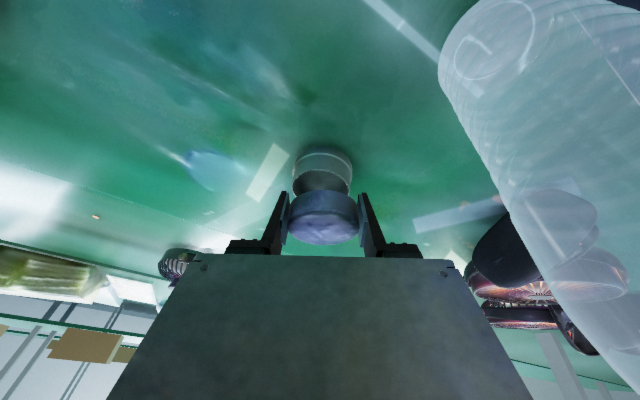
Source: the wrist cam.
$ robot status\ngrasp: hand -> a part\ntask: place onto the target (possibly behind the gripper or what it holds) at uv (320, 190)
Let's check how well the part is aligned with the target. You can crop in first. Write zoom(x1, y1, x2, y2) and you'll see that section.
zoom(240, 150, 370, 280)
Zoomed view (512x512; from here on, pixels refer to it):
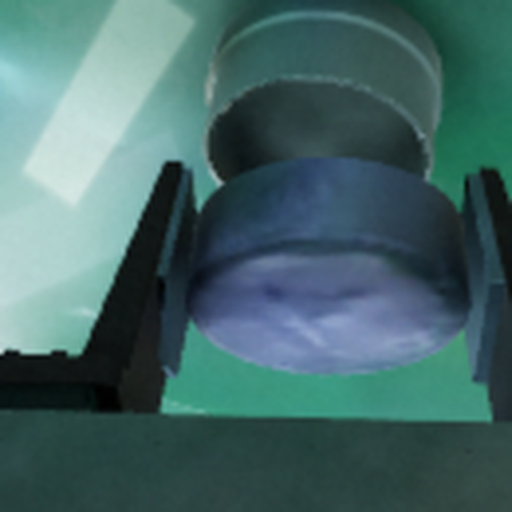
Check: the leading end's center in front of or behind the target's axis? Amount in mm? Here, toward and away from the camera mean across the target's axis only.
1.1 mm in front
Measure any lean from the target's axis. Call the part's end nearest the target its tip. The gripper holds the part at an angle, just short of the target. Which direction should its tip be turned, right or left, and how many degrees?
Right, 4 degrees
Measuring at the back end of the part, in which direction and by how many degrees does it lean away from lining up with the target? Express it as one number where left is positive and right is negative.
-4°
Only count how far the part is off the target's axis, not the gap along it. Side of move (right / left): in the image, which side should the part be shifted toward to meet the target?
Left
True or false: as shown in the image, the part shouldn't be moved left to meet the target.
False
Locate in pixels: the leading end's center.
(329, 240)
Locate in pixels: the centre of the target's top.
(316, 158)
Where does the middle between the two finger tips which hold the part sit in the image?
(329, 219)
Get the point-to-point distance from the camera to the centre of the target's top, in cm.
22.1 cm
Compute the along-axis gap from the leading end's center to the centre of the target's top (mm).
25.4
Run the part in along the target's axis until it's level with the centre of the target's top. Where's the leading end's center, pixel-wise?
(336, 158)
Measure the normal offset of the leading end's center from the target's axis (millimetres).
5.1
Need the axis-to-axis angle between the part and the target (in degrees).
5
